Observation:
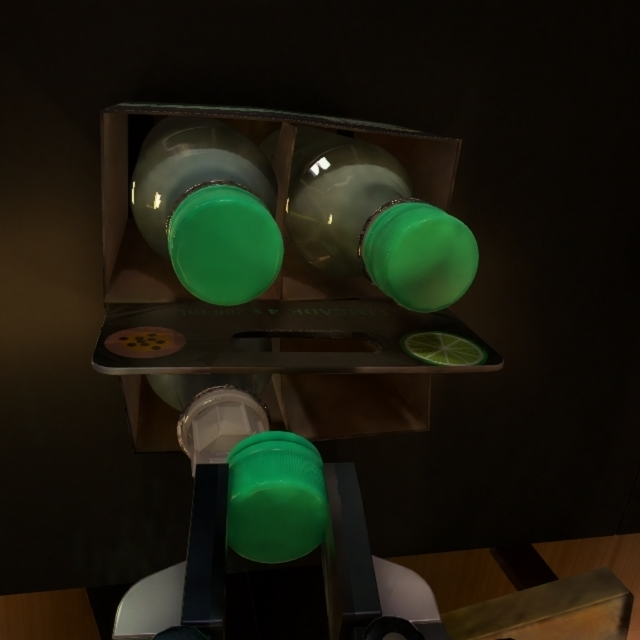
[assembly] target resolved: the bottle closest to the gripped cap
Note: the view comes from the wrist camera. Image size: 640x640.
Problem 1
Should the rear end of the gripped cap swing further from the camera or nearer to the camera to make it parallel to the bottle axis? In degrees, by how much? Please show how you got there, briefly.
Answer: If it were straight, the gripped cap would be seen about 37° from end-on
It's seen about 42° from end-on
Its rear end leans 42 - 37 = 5° further from the camera, so its leading end points nearer to the camera
Answer: nearer, 5°
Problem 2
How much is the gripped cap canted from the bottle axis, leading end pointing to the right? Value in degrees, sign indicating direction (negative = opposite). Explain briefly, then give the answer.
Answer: Leading end at (273, 470)
10 mm back along its center line: (275, 499)
If it were straight, that would be at (280, 495)
The difference has a component of 6.1 px to the left
At about 4.3 px/mm, that's 6.1 / 4.3 = 1.4 mm
Its rear end leans asin(1.4 / 10) = 8° that way, so its leading end points to the right
Answer: 8
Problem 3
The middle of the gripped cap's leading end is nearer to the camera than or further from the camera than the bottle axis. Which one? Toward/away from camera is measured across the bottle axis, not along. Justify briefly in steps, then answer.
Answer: Leading end at (273, 470), bottle at (231, 462)
Gap along the axis ≈ 9.1 mm
Pushed straight on, it lands at (267, 450)
Its miss has a component of 2.0 px nearer to the camera
Scale that way ≈ 3.17 px/mm
Offset = 2.0 / 3.17 = 0.6 mm
Answer: nearer
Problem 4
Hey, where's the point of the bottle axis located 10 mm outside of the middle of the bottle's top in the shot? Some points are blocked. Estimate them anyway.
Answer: (235, 485)
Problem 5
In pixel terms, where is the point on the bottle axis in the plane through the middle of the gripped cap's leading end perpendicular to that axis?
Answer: (235, 483)
